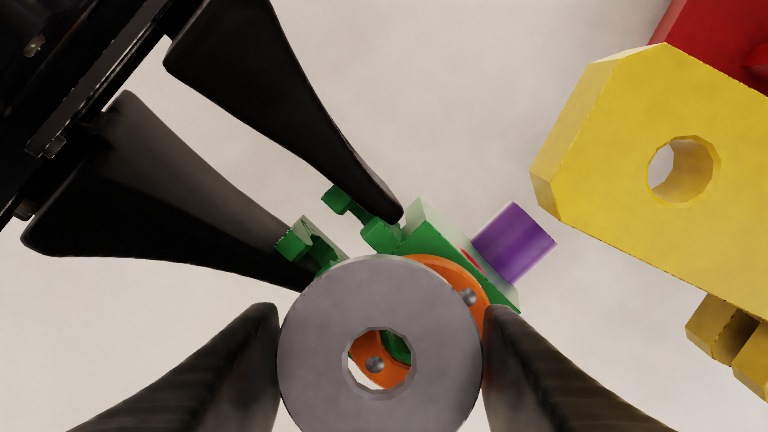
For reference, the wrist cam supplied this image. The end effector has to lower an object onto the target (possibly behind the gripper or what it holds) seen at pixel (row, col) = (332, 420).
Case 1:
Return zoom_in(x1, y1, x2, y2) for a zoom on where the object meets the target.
zoom_in(130, 42, 520, 432)
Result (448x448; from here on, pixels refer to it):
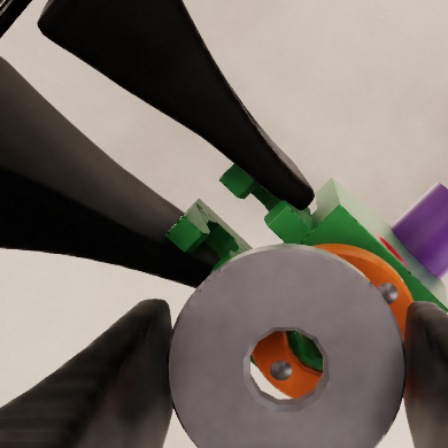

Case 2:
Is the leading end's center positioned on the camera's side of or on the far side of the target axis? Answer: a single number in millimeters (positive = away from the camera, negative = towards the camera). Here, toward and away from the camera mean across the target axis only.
-0.7

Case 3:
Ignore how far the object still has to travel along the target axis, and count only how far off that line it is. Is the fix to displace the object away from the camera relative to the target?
Yes

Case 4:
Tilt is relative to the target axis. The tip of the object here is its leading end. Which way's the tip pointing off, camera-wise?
Away from the camera.

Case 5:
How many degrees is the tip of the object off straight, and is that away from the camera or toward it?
11°, away from the camera

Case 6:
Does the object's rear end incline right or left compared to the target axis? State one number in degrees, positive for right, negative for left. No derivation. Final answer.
1

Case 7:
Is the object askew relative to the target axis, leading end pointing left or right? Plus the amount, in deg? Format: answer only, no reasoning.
1° left
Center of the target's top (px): (333, 334)
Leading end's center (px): (287, 353)
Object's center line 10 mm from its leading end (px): (286, 368)
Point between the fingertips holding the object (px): (286, 337)
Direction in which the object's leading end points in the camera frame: [0.01, -0.03, 1.00]
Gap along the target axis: 9.7 mm
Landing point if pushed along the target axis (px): (288, 332)
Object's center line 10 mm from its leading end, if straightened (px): (285, 377)
